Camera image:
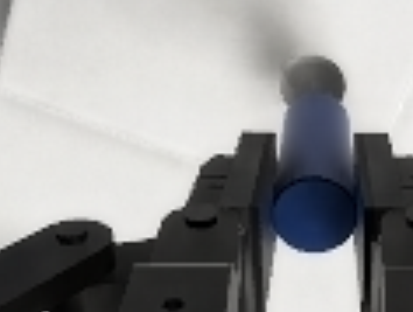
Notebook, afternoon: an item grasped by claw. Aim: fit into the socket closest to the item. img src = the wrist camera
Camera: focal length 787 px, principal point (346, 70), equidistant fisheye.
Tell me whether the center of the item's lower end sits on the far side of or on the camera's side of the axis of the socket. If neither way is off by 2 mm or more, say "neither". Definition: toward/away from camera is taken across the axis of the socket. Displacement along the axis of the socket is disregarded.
far side

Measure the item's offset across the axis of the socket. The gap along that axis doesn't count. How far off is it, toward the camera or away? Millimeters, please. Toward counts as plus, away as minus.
-4.3 mm

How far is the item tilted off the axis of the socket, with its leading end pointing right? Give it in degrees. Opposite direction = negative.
0

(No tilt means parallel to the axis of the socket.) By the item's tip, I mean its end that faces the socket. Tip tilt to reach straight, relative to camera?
5° toward the camera.

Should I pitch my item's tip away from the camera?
No.
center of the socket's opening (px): (312, 86)
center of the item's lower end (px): (316, 123)
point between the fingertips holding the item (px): (314, 191)
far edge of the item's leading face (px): (314, 154)
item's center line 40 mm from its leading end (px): (314, 195)
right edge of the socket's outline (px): (345, 88)
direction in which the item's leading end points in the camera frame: [-0.03, -0.29, 0.96]
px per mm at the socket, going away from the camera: 3.6
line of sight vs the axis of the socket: 23°
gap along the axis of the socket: 12.6 mm
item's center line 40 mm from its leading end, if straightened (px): (312, 209)
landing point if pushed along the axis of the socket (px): (317, 102)
